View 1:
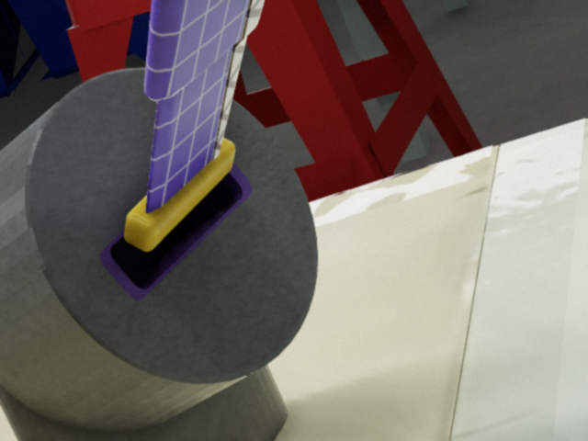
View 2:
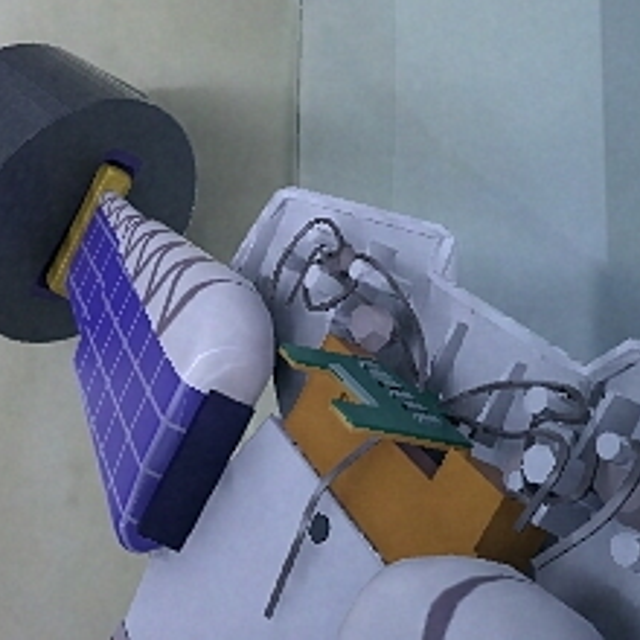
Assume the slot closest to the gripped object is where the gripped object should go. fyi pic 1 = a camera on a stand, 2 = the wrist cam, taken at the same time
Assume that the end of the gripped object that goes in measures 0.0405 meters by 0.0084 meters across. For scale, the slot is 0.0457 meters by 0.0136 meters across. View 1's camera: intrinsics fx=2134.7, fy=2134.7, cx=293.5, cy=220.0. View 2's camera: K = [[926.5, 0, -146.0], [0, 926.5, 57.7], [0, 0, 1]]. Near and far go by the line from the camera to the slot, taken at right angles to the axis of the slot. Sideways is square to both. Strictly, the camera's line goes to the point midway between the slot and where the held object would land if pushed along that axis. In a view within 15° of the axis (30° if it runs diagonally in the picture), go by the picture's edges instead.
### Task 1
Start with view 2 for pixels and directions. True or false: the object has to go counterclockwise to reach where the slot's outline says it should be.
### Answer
False.

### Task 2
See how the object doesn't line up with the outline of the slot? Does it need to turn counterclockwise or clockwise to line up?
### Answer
clockwise

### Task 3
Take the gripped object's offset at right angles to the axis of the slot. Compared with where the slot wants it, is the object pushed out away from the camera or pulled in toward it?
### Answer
Pulled in

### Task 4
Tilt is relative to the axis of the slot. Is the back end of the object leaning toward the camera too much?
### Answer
Yes
